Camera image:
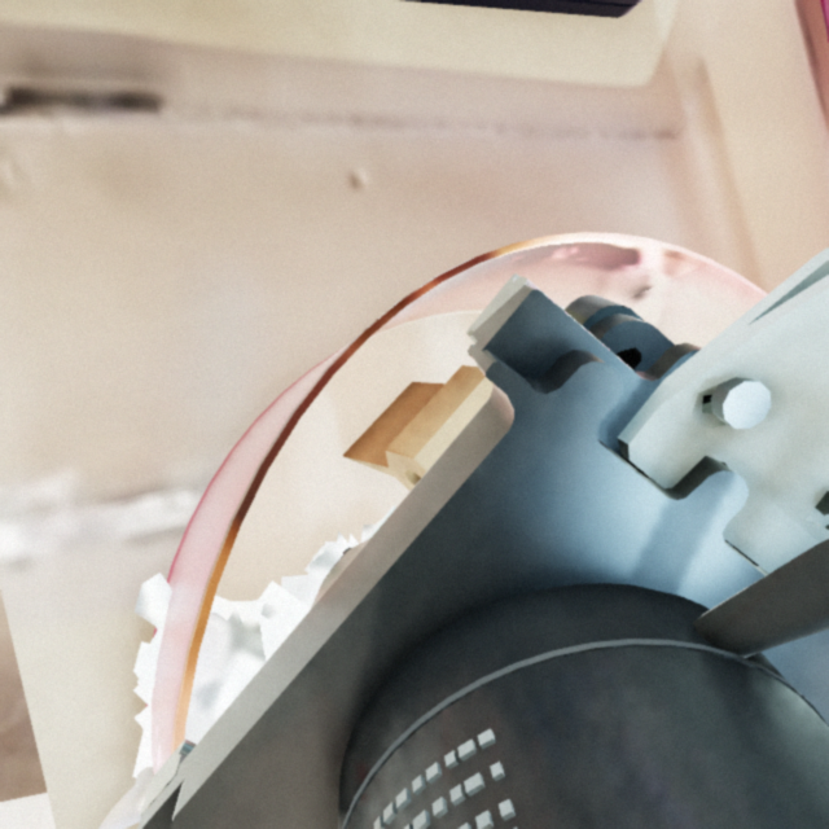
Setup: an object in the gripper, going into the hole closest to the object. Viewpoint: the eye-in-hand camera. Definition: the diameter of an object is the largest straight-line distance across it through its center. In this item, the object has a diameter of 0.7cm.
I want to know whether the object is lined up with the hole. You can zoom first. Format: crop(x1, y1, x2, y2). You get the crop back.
crop(340, 410, 470, 540)
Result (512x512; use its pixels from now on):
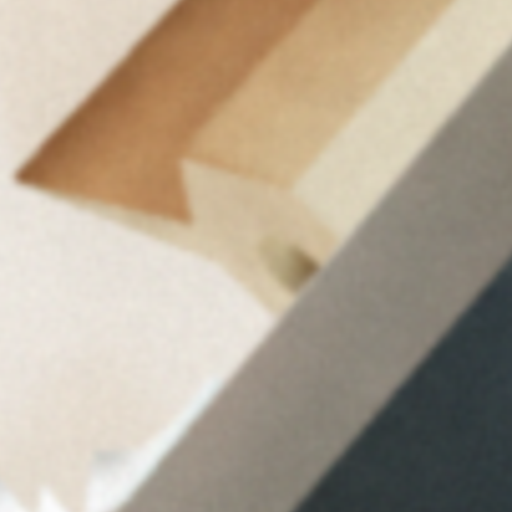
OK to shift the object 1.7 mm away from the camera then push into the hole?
No. Tilt the object's rear end 10° left, pivoting on its leading end. Then make that move, and push it straight in.
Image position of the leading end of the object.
(219, 382)
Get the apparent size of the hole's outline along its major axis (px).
118
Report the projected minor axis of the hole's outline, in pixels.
40
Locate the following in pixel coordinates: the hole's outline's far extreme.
(289, 292)
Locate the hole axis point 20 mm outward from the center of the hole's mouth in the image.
(141, 466)
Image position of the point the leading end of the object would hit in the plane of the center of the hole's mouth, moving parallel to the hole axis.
(310, 275)
